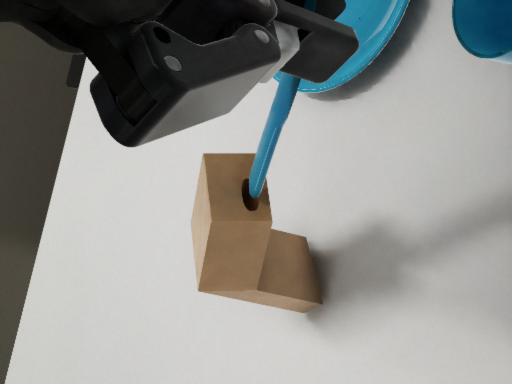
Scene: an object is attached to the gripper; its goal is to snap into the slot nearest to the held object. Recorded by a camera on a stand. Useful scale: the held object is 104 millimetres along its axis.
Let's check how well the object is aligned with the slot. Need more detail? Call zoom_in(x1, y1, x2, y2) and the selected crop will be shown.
zoom_in(180, 90, 310, 220)
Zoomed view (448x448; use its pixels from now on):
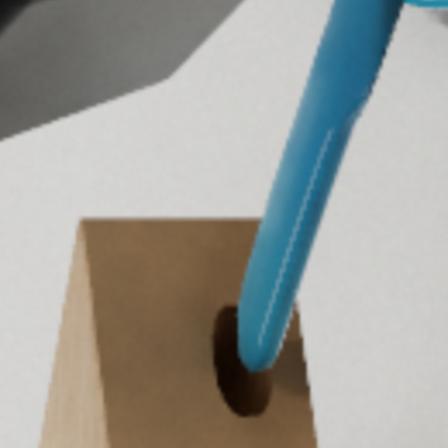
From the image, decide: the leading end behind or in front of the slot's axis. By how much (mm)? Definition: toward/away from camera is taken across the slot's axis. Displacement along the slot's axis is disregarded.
0.4 mm behind
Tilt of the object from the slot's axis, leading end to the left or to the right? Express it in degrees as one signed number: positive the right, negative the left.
-3.6
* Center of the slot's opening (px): (241, 360)
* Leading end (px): (248, 354)
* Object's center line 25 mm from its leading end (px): (297, 205)
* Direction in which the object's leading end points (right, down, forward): [-0.19, 0.59, 0.78]
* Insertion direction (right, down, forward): [-0.13, 0.60, 0.79]
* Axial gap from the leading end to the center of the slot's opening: 0.8 mm
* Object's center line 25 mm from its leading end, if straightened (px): (281, 204)
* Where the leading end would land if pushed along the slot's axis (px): (247, 359)
